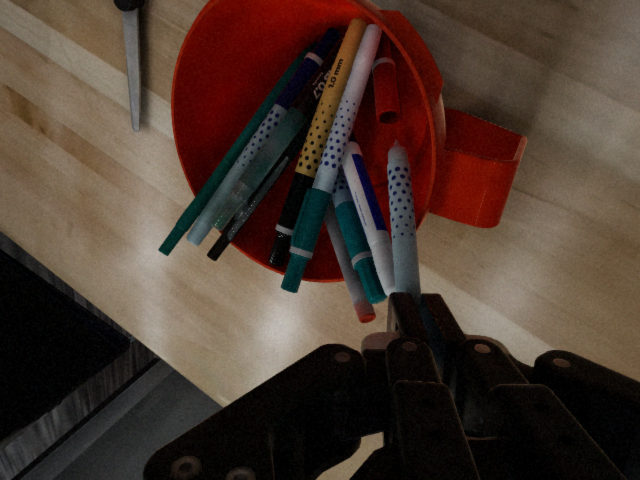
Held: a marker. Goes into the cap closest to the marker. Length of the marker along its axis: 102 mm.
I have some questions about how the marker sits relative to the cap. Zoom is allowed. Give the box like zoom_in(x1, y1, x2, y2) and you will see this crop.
zoom_in(330, 100, 470, 240)
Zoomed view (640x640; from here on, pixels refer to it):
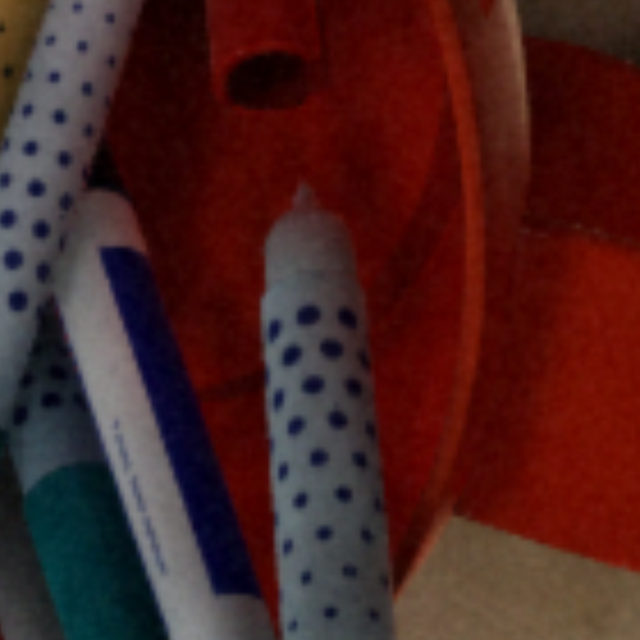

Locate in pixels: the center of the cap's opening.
[270, 82]

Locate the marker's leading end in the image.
[304, 183]

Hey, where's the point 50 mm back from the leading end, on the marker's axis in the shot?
[337, 617]

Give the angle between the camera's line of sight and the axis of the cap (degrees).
50 degrees

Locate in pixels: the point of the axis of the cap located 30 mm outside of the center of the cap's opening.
[293, 321]

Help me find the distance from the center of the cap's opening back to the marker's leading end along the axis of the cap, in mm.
15.5 mm

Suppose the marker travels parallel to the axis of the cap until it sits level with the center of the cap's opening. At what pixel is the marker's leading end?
[291, 62]

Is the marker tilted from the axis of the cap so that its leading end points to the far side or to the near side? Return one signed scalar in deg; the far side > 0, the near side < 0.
4

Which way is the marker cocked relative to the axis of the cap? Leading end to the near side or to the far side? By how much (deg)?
Far side, 4 degrees

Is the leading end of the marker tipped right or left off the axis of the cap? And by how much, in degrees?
Right, 1 degree
